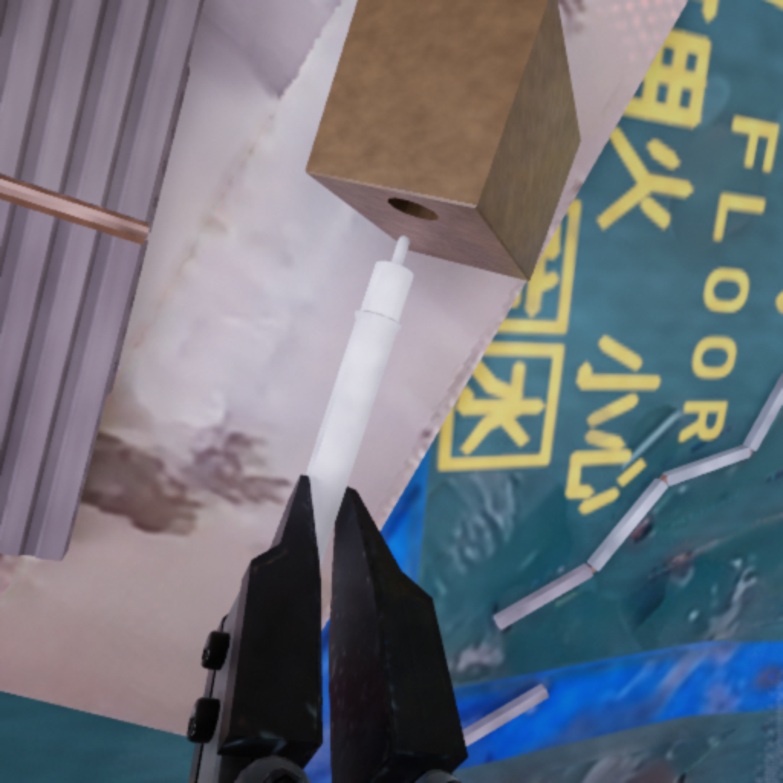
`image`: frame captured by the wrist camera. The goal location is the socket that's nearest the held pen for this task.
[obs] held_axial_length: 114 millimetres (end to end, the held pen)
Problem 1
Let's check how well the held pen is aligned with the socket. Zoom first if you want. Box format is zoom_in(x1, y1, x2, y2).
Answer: zoom_in(250, 140, 510, 400)
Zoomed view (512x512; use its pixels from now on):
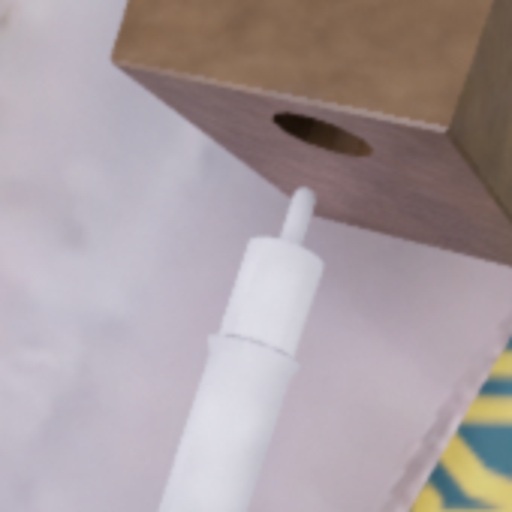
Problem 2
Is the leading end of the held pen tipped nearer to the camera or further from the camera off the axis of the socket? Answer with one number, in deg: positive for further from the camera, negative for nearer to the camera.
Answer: 9
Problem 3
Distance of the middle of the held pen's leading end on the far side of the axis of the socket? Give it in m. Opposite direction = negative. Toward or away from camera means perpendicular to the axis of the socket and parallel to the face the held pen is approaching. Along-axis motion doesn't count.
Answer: 0.0050
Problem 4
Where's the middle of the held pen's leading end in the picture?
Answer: (307, 188)
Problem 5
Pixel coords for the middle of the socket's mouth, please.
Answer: (322, 135)
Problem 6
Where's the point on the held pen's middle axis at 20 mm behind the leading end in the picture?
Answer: (257, 343)
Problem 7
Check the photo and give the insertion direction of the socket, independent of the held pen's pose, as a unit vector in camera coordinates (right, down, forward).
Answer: [0.32, -0.94, -0.10]
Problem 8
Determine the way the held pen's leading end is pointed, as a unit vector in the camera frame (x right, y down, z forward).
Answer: [0.31, -0.95, 0.05]
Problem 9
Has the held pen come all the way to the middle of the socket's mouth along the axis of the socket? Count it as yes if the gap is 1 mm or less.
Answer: no
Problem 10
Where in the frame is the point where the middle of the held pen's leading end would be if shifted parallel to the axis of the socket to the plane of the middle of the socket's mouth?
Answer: (322, 145)
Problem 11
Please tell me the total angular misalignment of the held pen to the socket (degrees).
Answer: 9°
